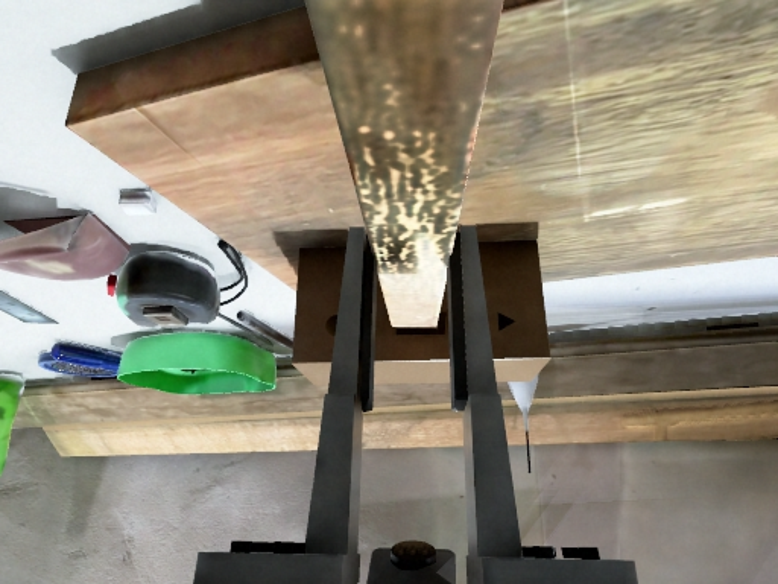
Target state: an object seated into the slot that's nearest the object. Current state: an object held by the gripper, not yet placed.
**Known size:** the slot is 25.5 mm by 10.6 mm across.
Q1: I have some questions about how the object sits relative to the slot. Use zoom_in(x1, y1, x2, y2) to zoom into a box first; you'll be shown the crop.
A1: zoom_in(350, 210, 510, 370)
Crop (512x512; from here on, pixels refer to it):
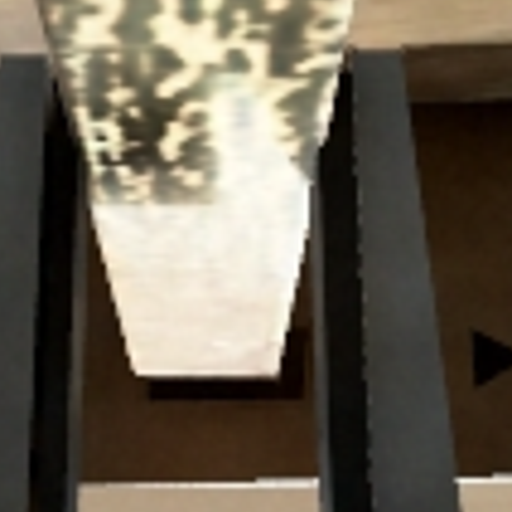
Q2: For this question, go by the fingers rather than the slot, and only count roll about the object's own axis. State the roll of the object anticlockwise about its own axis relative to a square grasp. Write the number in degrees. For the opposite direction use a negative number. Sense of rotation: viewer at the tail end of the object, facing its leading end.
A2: 0
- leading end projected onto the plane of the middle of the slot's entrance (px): (206, 365)
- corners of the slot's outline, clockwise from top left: (134, 332), (309, 327), (312, 397), (134, 402)
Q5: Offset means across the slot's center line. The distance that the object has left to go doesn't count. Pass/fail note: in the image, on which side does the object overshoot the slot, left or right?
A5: Left
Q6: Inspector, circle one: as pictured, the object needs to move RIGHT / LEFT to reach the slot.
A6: Right
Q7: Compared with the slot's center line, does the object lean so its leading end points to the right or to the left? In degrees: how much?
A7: left, 1°
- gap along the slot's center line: 4.4 mm
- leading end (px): (205, 356)
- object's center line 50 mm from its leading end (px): (203, 274)
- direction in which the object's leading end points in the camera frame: [0.05, 0.24, 0.97]
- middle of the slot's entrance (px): (222, 364)
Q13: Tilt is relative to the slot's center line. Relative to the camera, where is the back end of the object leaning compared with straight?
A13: Toward the camera
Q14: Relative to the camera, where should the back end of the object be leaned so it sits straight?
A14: Away from the camera
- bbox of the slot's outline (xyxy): [134, 327, 312, 402]
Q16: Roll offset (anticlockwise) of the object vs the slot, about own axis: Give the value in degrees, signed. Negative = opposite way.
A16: -1
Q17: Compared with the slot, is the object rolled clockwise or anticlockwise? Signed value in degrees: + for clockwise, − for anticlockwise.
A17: 1
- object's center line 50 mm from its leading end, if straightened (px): (191, 222)
